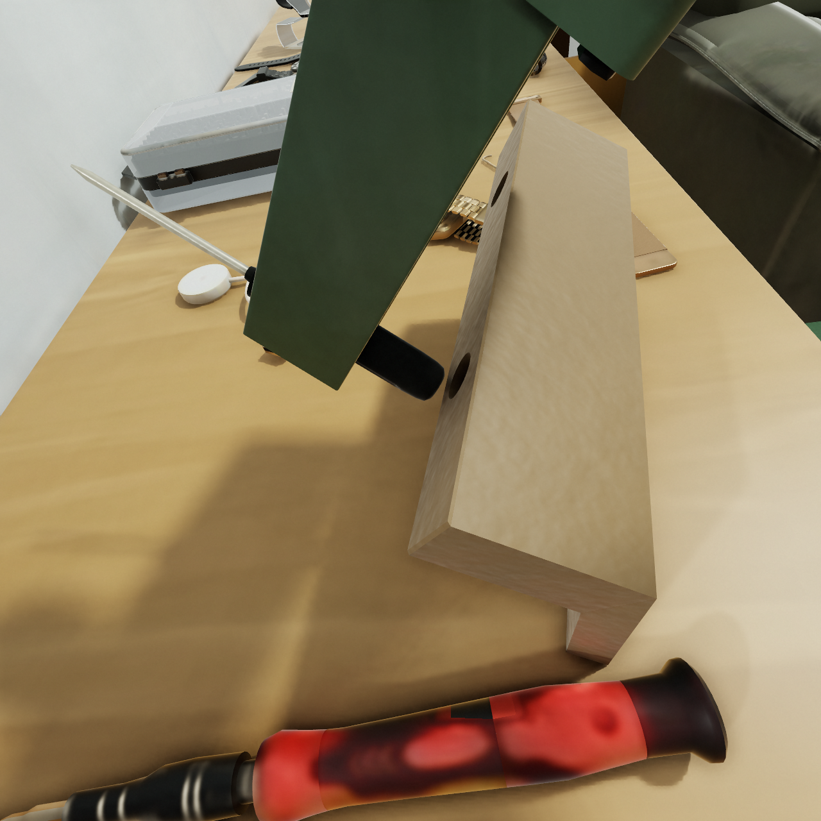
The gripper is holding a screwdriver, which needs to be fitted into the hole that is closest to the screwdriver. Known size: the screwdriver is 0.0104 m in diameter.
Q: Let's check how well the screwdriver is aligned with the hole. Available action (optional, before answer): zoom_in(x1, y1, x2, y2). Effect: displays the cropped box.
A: zoom_in(340, 310, 530, 500)
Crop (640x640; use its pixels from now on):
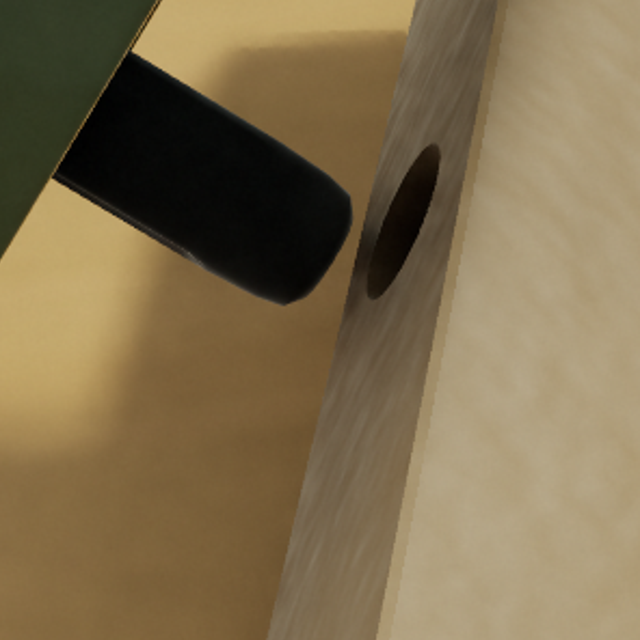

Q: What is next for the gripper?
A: Tilt the screwdriver's back end 9° down in the image and 2° closer to the camera, pivoting on its leading end. Move the screwdriver 4.1 mm up in the image and 8.6 mm closer to the camera. Then slide it straight in.
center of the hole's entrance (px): (402, 221)
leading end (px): (327, 257)
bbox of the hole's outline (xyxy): [366, 142, 440, 299]
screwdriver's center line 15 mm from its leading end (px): (144, 147)
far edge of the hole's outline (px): (385, 216)
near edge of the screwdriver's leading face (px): (336, 262)
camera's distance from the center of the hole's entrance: 10.3 cm
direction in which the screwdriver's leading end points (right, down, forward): [0.85, 0.51, 0.13]
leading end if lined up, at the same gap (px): (373, 209)
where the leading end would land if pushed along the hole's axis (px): (354, 268)
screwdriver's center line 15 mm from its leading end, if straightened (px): (129, 178)
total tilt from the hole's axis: 10°
